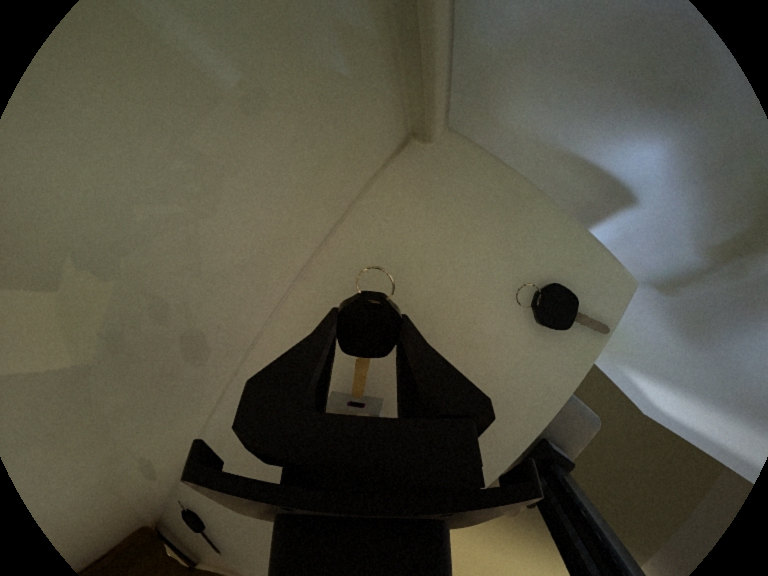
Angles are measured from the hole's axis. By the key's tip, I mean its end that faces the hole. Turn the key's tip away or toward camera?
toward
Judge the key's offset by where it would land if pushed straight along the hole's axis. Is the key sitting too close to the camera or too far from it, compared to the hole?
Too close
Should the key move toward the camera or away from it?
away
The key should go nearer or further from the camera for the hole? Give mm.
Further, 2.4 mm.
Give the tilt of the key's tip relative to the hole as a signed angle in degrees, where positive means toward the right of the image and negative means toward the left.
-7°
